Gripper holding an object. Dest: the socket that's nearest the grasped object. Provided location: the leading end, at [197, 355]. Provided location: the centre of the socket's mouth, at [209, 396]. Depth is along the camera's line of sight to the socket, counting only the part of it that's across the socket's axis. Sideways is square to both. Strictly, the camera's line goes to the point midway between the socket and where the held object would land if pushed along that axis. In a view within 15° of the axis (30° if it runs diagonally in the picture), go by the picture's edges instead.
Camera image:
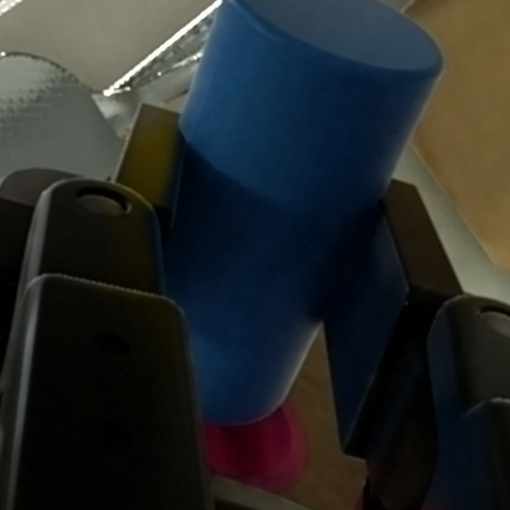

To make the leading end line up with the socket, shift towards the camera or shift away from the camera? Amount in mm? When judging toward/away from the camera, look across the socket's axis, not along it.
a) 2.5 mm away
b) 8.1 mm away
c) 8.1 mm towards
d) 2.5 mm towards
a
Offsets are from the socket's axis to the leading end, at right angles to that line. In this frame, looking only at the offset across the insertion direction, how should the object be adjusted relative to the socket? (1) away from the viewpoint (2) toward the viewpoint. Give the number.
1
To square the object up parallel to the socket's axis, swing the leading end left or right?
Left
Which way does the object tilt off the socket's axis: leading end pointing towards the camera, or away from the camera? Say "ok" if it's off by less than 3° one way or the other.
Away
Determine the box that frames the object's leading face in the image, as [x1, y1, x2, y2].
[106, 291, 287, 428]
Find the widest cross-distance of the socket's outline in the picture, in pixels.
199
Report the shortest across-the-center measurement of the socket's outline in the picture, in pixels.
106
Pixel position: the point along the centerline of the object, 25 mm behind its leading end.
[251, 224]
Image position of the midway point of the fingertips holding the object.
[254, 209]
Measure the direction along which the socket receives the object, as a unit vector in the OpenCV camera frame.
[-0.50, 0.79, 0.36]
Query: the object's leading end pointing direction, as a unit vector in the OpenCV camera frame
[-0.29, 0.84, 0.46]
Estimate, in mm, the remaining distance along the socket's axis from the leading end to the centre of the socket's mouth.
5.9 mm
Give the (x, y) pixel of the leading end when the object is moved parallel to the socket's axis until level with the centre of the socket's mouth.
[178, 382]
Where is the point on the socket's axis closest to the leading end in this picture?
[229, 369]
